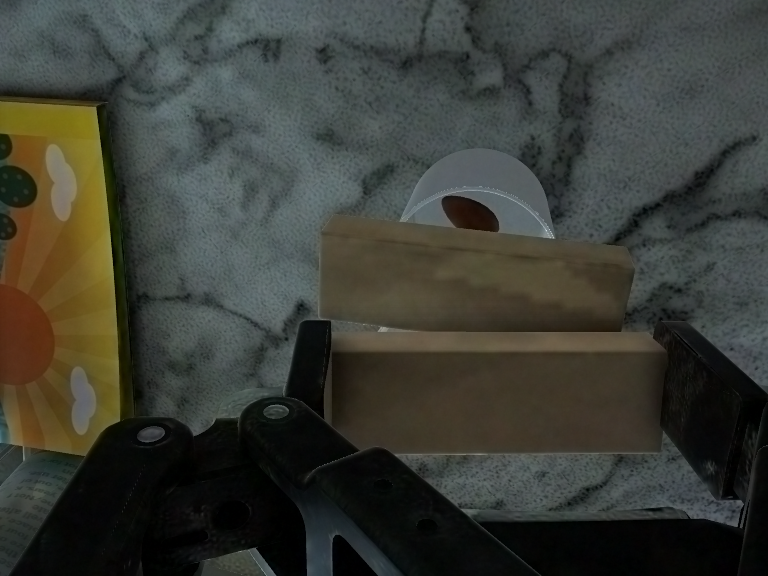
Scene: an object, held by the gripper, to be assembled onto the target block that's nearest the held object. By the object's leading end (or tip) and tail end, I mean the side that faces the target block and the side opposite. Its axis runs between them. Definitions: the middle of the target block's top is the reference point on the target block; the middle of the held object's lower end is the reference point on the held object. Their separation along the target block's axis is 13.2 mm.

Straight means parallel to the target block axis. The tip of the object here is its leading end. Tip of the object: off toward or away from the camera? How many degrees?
Away, 10°
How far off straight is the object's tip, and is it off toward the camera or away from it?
10°, away from the camera
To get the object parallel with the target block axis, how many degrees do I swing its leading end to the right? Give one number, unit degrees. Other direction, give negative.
11
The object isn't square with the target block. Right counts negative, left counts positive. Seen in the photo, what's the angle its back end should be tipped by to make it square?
11°
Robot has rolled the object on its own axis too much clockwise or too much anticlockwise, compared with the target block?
anticlockwise
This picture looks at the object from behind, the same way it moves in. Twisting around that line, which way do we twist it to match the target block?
Clockwise.
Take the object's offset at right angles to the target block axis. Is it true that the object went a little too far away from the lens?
Yes
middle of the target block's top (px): (468,295)
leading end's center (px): (485,380)
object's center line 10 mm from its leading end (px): (493,397)
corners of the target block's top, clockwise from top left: (318,229), (638,268), (616,360), (315,319)
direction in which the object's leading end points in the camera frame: [-0.04, -0.25, 0.97]
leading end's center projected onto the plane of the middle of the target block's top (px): (487,352)
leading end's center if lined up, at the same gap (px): (465,319)
